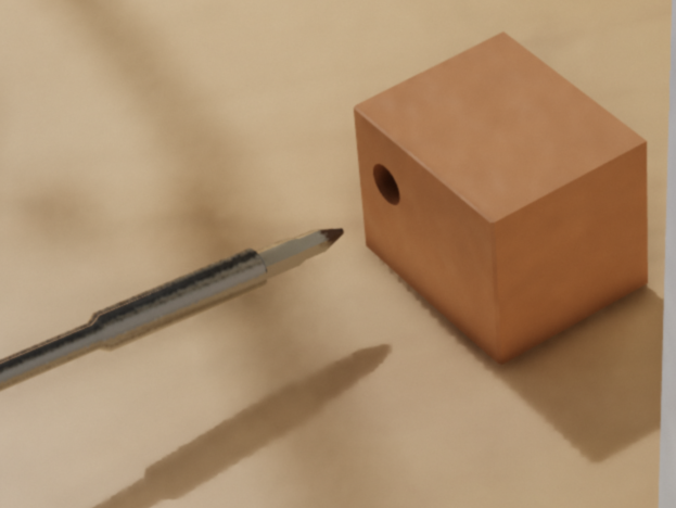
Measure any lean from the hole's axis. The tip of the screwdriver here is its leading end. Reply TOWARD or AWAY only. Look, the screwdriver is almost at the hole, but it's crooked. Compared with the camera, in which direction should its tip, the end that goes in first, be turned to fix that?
TOWARD

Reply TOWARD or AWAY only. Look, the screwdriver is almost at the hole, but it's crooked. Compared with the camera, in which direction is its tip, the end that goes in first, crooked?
AWAY

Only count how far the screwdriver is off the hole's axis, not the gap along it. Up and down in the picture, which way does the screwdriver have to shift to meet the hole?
Up

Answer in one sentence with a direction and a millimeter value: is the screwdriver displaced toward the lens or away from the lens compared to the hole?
It is displaced 2 mm away from the lens.

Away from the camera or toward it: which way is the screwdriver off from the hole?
away

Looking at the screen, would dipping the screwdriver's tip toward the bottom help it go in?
No
